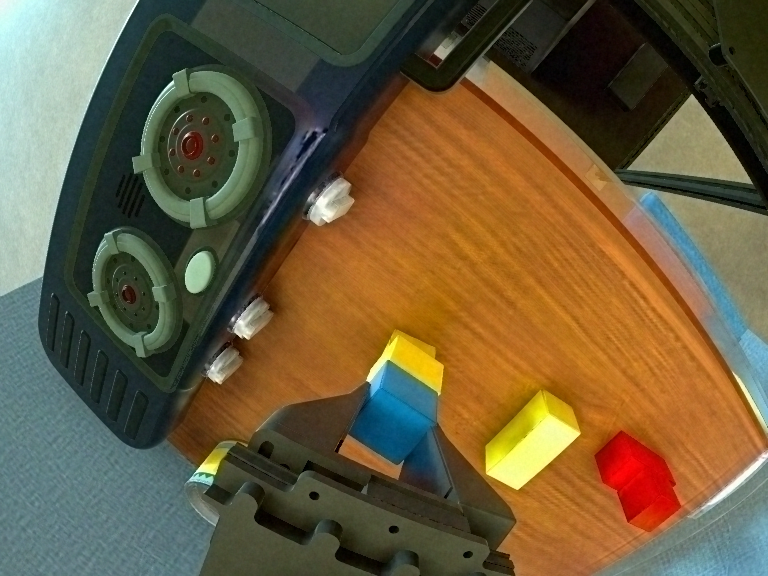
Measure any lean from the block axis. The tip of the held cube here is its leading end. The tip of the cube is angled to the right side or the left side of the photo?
It is angled to the left side.
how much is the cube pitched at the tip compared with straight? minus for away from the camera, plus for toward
-6°
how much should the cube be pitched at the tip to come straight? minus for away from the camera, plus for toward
+6°
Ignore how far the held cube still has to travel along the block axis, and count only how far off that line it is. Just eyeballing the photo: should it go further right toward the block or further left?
It should go further right.
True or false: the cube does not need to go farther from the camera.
False
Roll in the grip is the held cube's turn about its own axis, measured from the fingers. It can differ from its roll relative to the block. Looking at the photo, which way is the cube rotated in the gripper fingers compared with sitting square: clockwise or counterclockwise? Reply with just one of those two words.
clockwise
